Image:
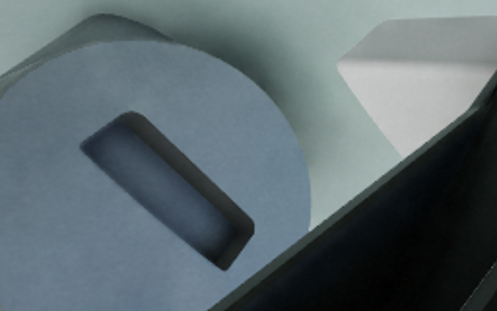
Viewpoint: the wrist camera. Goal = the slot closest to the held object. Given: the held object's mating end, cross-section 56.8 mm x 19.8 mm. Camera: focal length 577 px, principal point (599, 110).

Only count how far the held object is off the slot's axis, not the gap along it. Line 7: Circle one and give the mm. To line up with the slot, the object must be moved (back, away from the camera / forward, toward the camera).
Back, away from the camera, 4 mm
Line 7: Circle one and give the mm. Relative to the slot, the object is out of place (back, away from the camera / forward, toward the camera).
Forward, toward the camera, 4 mm
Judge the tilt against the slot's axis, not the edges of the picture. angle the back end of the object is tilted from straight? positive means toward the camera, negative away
+15°
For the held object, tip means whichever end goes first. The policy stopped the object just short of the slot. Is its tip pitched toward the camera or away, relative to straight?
Its tip is pitched away from the camera.
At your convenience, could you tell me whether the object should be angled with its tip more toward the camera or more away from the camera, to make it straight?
Toward
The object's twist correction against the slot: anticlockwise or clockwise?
The twist correction is clockwise.
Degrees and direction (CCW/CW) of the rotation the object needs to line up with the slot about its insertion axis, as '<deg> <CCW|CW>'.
5 CW
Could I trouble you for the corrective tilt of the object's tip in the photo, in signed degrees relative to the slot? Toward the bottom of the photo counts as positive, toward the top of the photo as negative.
+15°
